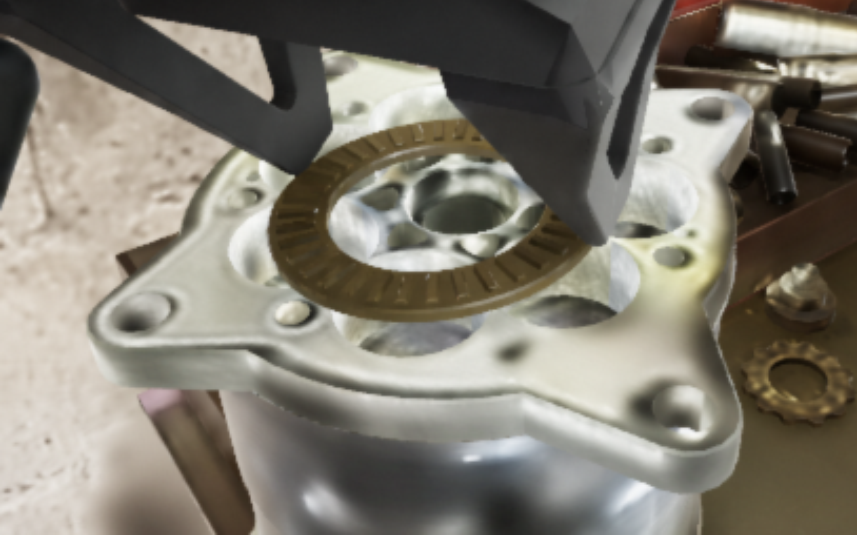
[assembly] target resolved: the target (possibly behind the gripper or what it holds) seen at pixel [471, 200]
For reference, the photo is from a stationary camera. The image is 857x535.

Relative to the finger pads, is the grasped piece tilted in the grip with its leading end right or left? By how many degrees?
Hard to tell from this view: probably between 26° left and 8° right. A closer look or another angle would help.

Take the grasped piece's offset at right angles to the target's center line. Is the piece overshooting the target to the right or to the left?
left

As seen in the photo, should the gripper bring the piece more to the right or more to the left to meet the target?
It should bring it more to the right.

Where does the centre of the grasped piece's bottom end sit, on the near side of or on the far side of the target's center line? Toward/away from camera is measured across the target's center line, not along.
Near side

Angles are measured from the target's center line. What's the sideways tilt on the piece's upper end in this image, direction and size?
Left, 3°

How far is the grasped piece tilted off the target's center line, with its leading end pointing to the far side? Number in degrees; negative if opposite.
-2

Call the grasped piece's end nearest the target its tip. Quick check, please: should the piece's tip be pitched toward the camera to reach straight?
No
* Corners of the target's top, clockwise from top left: (314, 44), (773, 95), (734, 461), (57, 343)
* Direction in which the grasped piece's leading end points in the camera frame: [0.06, 0.83, 0.56]
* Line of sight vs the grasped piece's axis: 56°
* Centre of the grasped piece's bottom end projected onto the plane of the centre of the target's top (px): (441, 258)
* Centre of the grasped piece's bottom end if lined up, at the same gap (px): (469, 155)
